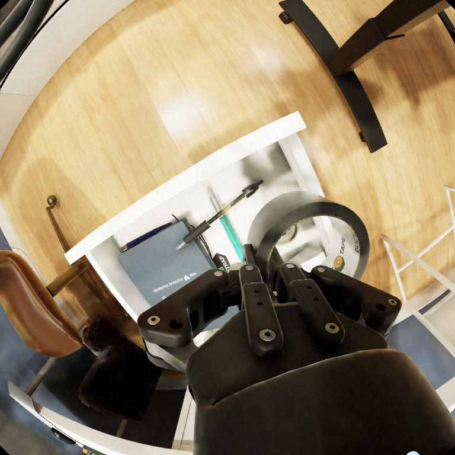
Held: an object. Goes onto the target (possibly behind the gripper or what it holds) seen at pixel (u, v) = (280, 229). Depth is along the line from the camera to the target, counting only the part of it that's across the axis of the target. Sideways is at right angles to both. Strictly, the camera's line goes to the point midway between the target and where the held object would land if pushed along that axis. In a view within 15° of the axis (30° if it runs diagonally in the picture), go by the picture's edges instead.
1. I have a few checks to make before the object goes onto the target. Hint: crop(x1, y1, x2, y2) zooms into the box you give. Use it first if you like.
crop(240, 170, 380, 310)
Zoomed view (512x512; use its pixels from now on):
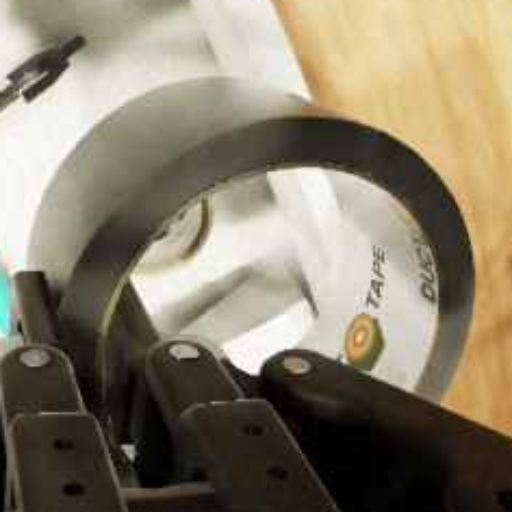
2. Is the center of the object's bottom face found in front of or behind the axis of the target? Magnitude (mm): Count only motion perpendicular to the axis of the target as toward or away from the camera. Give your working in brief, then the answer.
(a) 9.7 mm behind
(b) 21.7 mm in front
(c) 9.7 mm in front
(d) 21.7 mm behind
Leading end at (210, 261), target at (146, 216)
Gap along the axis ≈ 71.5 mm
Pushed straight on, it lands at (166, 178)
Its miss has a component of 26.2 px toward the viewer
Scale that way ≈ 2.71 px/mm
Offset = 26.2 / 2.71 = 9.7 mm
Answer: c
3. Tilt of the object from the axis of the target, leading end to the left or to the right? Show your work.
Leading end at (210, 261)
30 mm back along its center line: (251, 311)
If it were straight, that would be at (237, 314)
The difference has a component of 14.1 px to the right
At about 4.38 px/mm, that's 14.1 / 4.38 = 3.2 mm
Its rear end leans asin(3.2 / 30) = 6° that way, so its leading end points to the left
Answer: left
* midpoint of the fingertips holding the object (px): (64, 310)
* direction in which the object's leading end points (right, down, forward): [-0.02, -0.31, 0.95]
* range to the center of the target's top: 27.9 cm
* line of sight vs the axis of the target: 22°
